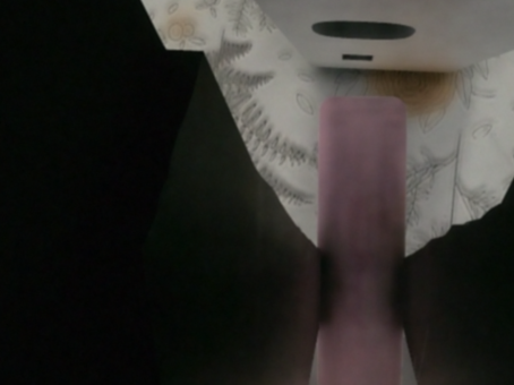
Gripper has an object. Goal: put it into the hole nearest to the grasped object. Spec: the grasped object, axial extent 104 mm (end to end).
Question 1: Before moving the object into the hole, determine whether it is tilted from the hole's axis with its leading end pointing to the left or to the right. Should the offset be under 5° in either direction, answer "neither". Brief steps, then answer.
Leading end at (362, 96)
50 mm back along its center line: (360, 278)
If it were straight, that would be at (353, 285)
The difference has a component of 6.3 px to the right
At about 3.72 px/mm, that's 6.3 / 3.72 = 1.7 mm
Its back end leans asin(1.7 / 50) = 2° that way, so its leading end points to the left
Answer: neither
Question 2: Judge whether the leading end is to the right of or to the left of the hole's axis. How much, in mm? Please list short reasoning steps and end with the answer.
Leading end at (362, 96), hole at (362, 31)
Gap along the axis ≈ 17.2 mm
Pushed straight in, it lands at (366, 29)
Its miss has a component of 3.1 px to the right
Scale that way ≈ 3.83 px/mm
Offset = 3.1 / 3.83 = 0.8 mm
Answer: right, 0.8 mm
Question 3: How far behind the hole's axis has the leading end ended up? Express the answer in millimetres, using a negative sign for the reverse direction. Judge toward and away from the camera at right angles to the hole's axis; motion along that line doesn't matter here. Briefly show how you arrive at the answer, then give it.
Leading end at (362, 96), hole at (362, 31)
Gap along the axis ≈ 17.2 mm
Pushed straight in, it lands at (366, 29)
Its miss has a component of 1.6 px toward the viewer
Scale that way ≈ 1.0 px/mm
Offset = 1.6 / 1.0 = 1.6 mm
Answer: -1.6
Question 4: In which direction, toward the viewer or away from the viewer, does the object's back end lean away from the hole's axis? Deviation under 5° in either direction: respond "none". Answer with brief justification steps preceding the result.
If it were straight, the object would be seen about 88° from end-on
It's seen about 91° from end-on
Its back end leans 91 - 88 = 3° away from the viewer, so its leading end points toward the viewer
Answer: none
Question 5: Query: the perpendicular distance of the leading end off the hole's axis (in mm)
1.8 mm
